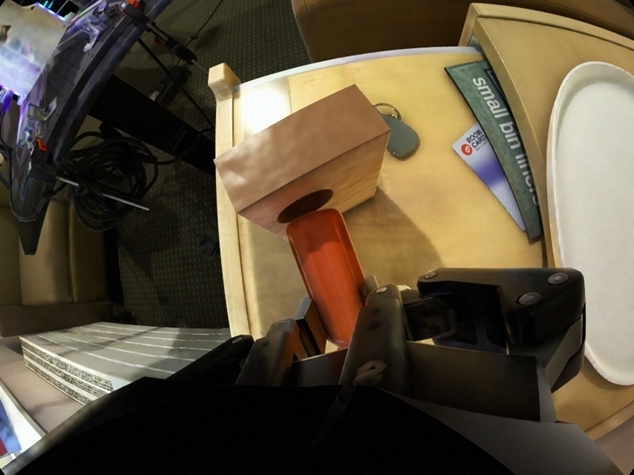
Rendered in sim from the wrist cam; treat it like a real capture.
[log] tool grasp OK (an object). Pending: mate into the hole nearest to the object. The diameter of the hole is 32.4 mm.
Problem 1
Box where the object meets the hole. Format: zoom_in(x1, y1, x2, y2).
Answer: zoom_in(210, 160, 430, 380)
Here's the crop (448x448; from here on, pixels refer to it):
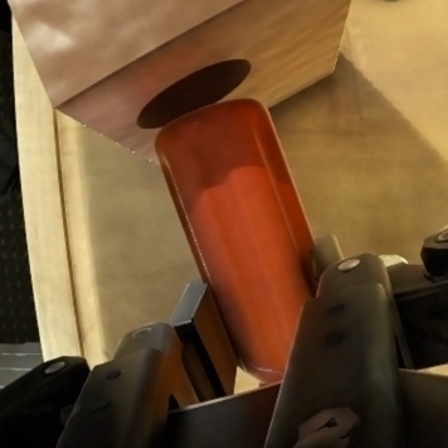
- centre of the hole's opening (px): (194, 95)
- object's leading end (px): (205, 114)
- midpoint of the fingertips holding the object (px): (272, 288)
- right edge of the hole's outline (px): (251, 65)
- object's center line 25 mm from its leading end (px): (238, 207)
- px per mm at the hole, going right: 4.0
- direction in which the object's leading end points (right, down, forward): [-0.33, -0.94, 0.08]
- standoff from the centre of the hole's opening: 5 mm
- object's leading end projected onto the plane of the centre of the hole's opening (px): (196, 98)
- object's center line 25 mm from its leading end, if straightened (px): (252, 200)

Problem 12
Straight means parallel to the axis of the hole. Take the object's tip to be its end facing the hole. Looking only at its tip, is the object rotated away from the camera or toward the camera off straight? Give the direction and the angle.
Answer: Toward the camera, 6°

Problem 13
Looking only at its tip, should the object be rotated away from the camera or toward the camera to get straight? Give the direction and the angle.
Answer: Away from the camera, 6°

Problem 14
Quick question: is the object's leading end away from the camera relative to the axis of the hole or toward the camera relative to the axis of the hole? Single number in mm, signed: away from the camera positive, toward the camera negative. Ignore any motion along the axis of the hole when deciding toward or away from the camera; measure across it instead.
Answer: 3

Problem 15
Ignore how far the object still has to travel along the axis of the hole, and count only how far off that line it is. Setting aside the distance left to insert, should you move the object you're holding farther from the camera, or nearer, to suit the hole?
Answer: Nearer

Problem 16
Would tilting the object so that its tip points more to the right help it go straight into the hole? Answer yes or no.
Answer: no
